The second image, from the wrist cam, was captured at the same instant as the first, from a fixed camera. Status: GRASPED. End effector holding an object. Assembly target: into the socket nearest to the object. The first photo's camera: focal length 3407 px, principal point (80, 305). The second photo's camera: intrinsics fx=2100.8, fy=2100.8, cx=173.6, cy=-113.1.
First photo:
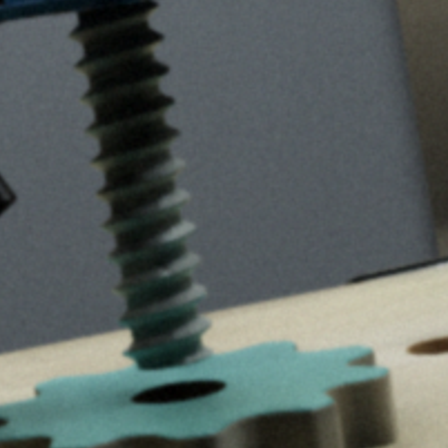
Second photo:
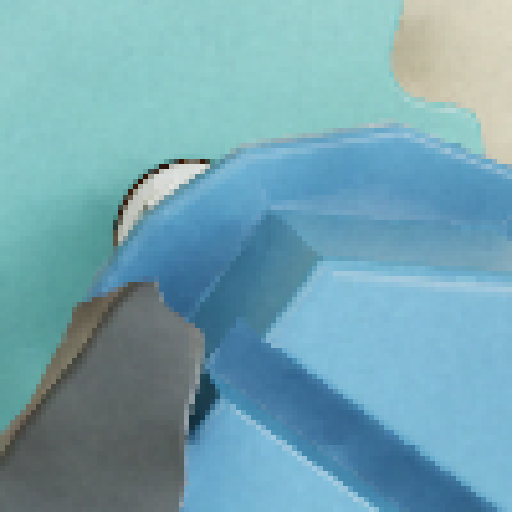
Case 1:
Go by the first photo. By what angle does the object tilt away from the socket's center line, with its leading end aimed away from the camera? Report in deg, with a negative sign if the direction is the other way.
-4
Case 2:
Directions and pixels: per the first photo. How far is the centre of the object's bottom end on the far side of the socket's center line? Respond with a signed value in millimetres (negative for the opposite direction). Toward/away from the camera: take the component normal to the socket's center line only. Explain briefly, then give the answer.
The first photo: leading end at (173, 363), socket at (178, 391)
The second photo: leading end at (185, 225), socket at (186, 230)
Let g be the gap along the axis, d the offset away from the first photo's camera, and s the offset to the right in the first photo
s ≈ -0.1 mm
In the first photo it looks 3.6 mm out along the axis: 0.98 g + 0.2 d = 3.6
In the second photo it looks -0.4 mm out along the axis: 0.38 g - 0.91 d + 0.17 s = -0.4
Solving: g = 3.3 mm, d = 1.8 mm
Answer: 1.8
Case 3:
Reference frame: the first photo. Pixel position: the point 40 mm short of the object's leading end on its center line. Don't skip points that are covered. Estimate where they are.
(120, 47)
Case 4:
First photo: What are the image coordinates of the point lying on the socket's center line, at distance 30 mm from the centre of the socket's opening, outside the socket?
(141, 156)
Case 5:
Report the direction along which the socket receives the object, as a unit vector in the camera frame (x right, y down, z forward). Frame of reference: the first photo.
[0.16, 0.97, 0.17]
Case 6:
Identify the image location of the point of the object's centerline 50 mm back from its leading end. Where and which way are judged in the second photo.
(369, 431)
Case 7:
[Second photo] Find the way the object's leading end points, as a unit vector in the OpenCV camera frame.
[-0.20, -0.07, 0.98]
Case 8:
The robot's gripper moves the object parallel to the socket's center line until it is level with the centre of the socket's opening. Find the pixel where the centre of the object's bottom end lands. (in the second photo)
(175, 213)
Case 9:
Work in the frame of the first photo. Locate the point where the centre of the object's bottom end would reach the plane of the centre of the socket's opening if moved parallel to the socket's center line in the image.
(177, 389)
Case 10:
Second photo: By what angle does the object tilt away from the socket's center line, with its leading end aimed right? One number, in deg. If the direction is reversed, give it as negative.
3
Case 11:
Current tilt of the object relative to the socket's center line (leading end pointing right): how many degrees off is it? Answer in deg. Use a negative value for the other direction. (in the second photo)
3
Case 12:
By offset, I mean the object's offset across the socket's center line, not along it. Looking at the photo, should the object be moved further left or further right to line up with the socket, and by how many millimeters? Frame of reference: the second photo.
Further right, 0.9 mm
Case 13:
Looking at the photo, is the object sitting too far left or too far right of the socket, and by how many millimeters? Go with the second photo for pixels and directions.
Too far left, 0.9 mm
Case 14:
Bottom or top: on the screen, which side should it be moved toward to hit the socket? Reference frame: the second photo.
bottom
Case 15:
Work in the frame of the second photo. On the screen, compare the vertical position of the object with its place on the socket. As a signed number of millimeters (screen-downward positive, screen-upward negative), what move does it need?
+1.5 mm
